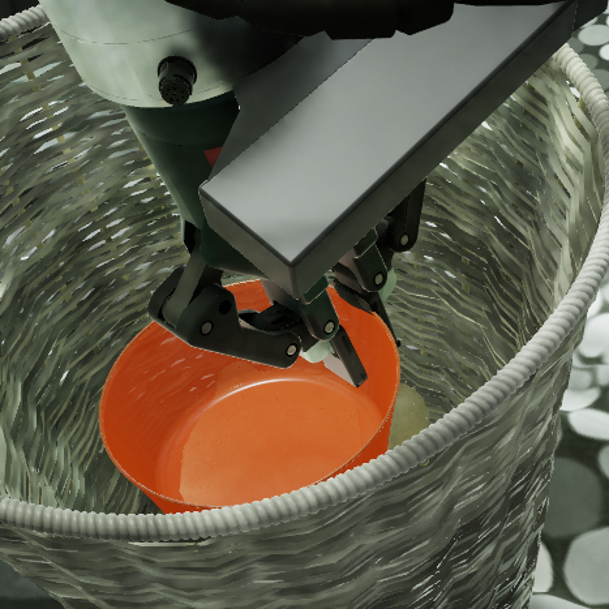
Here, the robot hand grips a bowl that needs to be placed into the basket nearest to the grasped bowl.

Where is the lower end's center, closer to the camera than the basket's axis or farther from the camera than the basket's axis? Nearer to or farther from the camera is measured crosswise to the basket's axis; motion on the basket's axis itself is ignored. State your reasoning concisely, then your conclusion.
Lower end at (272, 460), basket at (282, 431)
Gap along the axis ≈ 8.2 mm
Pushed straight in, it lands at (274, 472)
Its miss has a component of 39.2 px closer to the camera
Scale that way ≈ 1.86 px/mm
Offset = 39.2 / 1.86 = 21.1 mm
So: closer

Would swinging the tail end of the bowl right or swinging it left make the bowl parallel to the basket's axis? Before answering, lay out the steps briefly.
Lower end at (272, 460)
30 mm back along its center line: (258, 412)
If it were straight, that would be at (266, 413)
The difference has a component of 8.4 px left
At about 2.54 px/mm, that's 8.4 / 2.54 = 3.3 mm
Its tail end leans asin(3.3 / 30) = 6° that way, so its lower end points right
So: right

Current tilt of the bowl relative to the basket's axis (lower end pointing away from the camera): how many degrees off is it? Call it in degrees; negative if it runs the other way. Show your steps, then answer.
If it were straight, the bowl would be seen about 38° from end-on
It's seen about 41° from end-on
Its tail end leans 41 - 38 = 3° farther from the camera, so its lower end points closer to the camera
So: -3
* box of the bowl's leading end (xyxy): [162, 376, 384, 554]
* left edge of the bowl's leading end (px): (162, 484)
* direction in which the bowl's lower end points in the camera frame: [0.12, 0.71, 0.69]
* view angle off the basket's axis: 40°
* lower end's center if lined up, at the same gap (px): (280, 419)
